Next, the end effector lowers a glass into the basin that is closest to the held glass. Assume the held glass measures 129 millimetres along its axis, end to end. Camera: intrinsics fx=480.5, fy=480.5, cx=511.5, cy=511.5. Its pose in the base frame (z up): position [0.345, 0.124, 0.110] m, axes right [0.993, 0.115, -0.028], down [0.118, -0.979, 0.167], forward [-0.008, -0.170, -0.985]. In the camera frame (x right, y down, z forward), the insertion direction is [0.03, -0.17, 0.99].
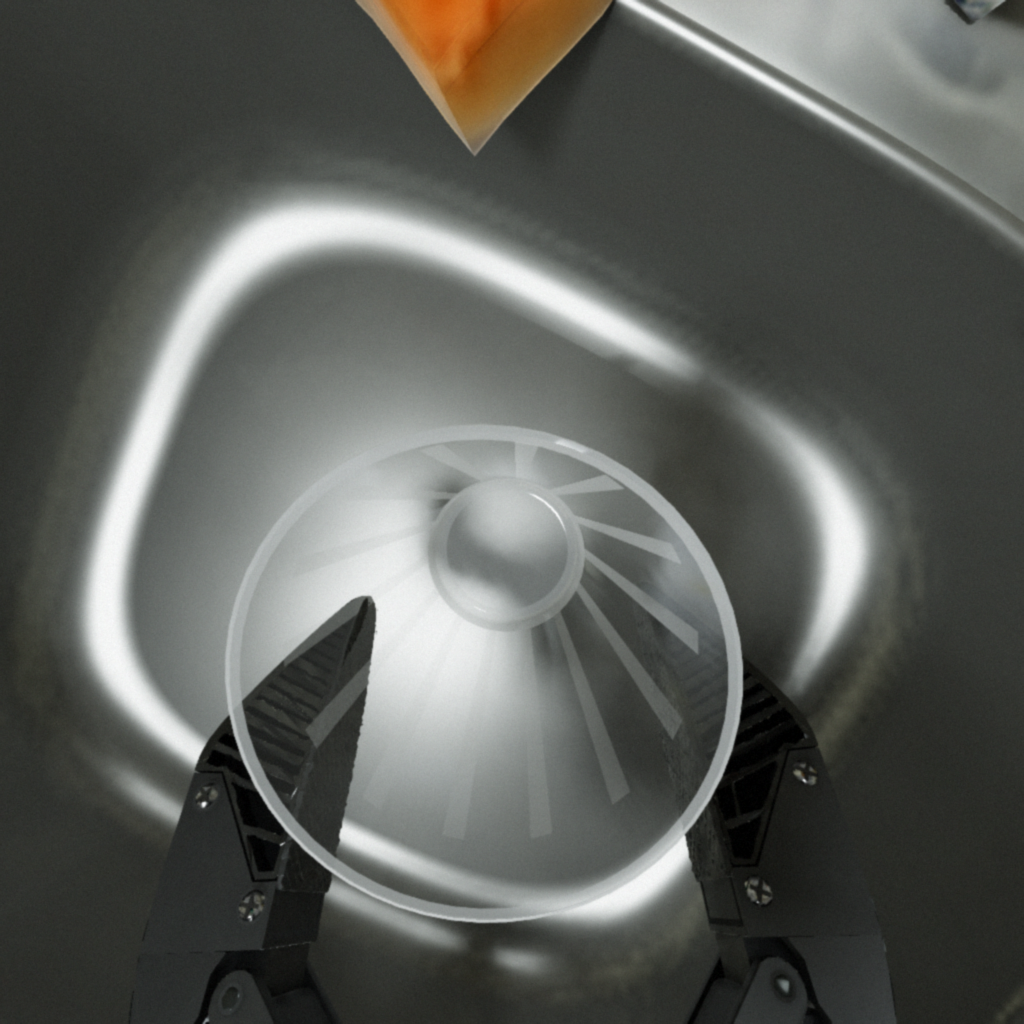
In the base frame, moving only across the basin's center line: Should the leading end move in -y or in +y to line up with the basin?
-y
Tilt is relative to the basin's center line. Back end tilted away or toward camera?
toward
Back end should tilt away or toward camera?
away
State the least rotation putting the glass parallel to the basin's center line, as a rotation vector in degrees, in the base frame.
[4, 0, 0]
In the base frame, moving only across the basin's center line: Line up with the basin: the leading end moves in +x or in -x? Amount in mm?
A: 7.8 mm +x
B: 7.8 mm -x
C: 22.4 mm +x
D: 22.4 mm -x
D
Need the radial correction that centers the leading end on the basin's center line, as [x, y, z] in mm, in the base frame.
[-22.4, -33.2, 0.0]
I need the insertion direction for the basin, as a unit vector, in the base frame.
[0.00, 0.00, -1.00]
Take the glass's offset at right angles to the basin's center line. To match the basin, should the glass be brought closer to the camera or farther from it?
Farther
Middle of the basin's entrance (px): (451, 611)
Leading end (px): (507, 550)
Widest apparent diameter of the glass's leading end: 137 px
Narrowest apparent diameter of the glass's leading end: 134 px
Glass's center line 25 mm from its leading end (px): (504, 562)
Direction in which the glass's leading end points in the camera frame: [0.03, -0.10, 0.99]
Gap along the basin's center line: 5.6 mm
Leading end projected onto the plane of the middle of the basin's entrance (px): (507, 547)
